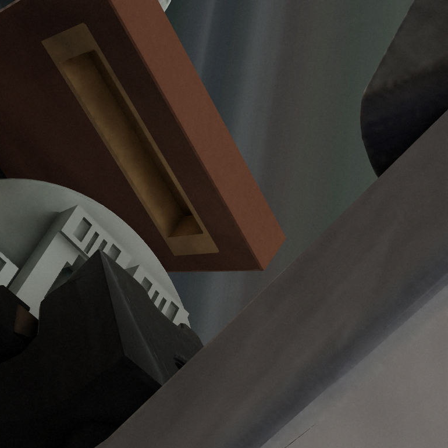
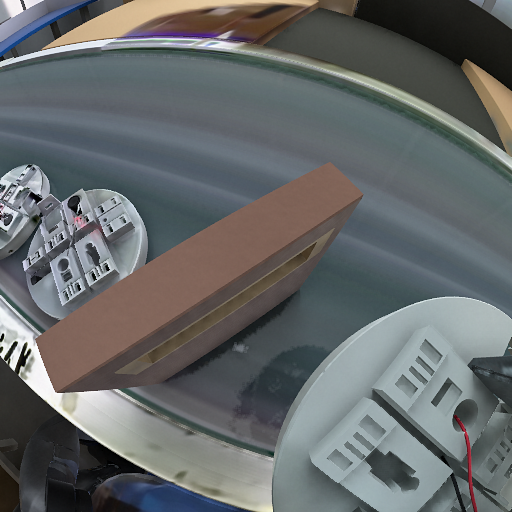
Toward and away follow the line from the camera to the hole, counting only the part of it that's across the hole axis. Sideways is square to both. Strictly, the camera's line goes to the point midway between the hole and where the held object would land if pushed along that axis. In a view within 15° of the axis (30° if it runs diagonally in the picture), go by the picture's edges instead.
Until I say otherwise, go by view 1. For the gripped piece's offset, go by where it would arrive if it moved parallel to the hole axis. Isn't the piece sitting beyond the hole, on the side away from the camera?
No
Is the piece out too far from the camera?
No
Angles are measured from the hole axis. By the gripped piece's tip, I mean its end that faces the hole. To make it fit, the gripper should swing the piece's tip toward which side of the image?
Right
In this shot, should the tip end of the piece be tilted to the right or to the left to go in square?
It should be tilted to the right.
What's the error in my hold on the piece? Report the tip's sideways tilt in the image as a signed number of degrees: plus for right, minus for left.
-9°
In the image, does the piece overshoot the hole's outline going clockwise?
No.
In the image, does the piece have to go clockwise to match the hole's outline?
Yes.
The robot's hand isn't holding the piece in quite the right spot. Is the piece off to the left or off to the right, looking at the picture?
It's off to the right.
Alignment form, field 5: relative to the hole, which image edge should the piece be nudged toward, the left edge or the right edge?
Left edge
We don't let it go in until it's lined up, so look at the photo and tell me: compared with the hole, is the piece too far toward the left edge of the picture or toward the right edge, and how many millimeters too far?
Toward the right edge, 15.1 mm
